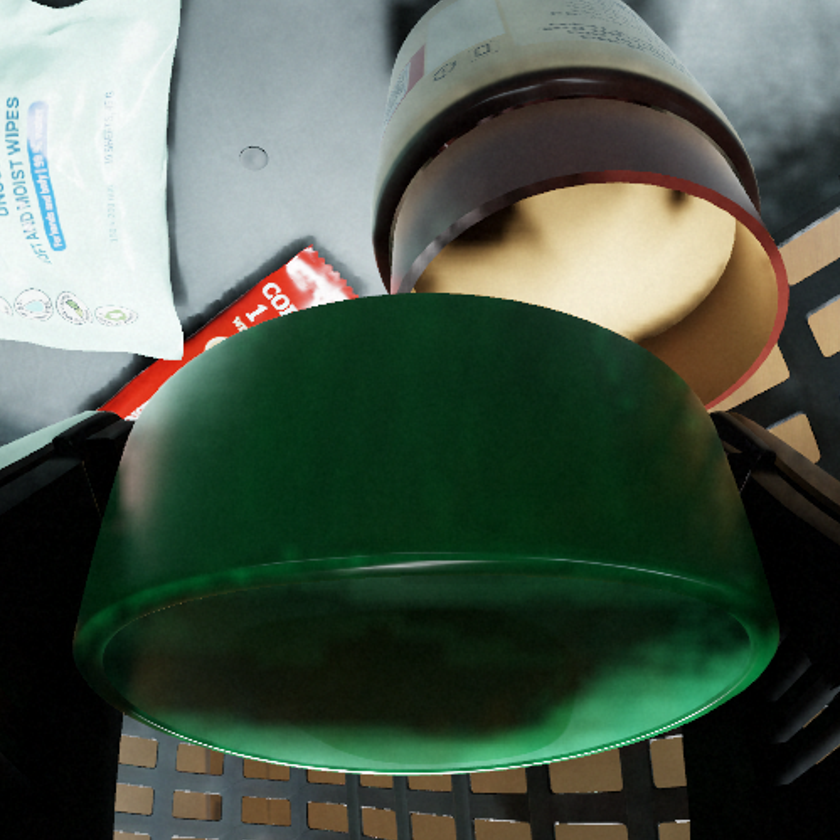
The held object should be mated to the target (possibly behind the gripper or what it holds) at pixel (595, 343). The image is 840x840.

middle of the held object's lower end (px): [423, 544]
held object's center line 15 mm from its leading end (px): [427, 672]
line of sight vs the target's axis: 50.7 deg
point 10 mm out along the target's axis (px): [606, 400]
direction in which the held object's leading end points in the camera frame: [-0.03, -0.79, 0.61]
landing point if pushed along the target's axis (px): [424, 335]
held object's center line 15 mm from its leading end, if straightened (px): [423, 677]

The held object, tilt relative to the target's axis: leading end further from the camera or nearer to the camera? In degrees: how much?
8.9 deg further

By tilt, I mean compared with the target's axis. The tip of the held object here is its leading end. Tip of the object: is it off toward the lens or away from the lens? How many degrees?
Away from the lens, 8.9°

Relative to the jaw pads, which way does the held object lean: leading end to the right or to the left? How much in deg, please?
0.1 deg left

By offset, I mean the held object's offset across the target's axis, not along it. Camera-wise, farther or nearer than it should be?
Nearer

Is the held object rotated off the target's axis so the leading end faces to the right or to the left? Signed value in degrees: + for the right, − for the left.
-3.0
